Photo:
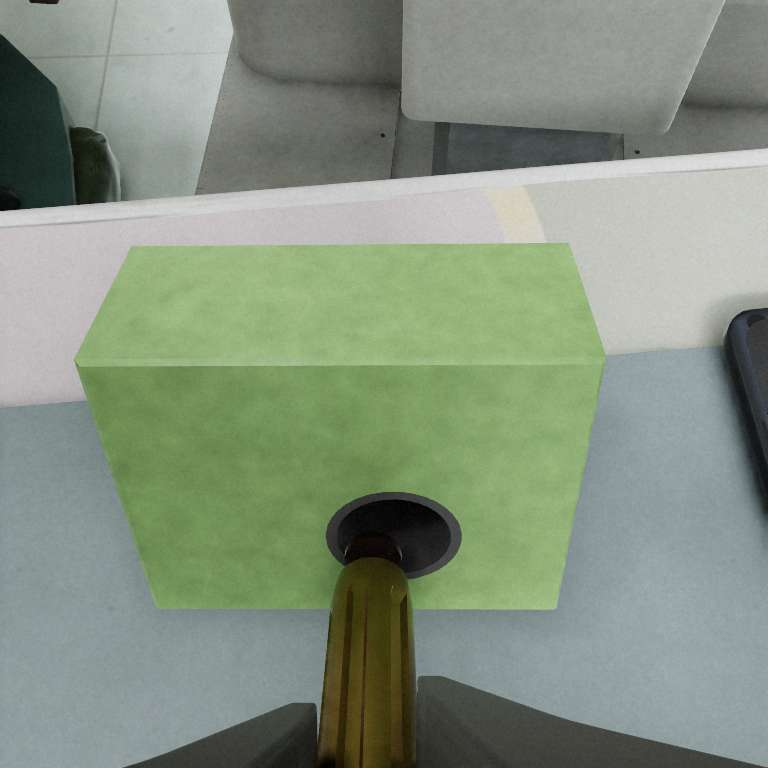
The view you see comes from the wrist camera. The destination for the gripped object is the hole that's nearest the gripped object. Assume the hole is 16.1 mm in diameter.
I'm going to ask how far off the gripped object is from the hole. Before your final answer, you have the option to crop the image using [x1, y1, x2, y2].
[120, 328, 560, 768]
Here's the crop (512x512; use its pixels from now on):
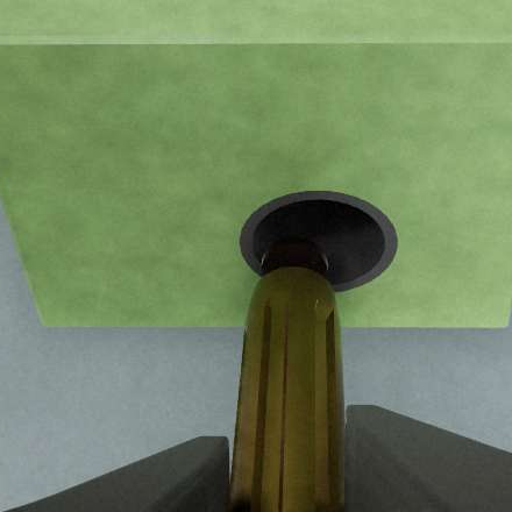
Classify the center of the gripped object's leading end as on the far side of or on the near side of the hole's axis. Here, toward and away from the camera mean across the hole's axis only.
far side
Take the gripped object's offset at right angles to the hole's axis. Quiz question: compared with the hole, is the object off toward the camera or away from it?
Away from it
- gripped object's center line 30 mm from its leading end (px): [289, 464]
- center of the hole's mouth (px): [318, 244]
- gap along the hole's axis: 1.4 mm
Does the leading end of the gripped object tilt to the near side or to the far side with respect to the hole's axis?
far side
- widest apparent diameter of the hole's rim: 133 px
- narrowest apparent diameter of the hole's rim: 87 px
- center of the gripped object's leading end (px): [294, 262]
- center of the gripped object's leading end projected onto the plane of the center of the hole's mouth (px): [294, 254]
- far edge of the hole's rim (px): [317, 286]
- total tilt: 14.2°
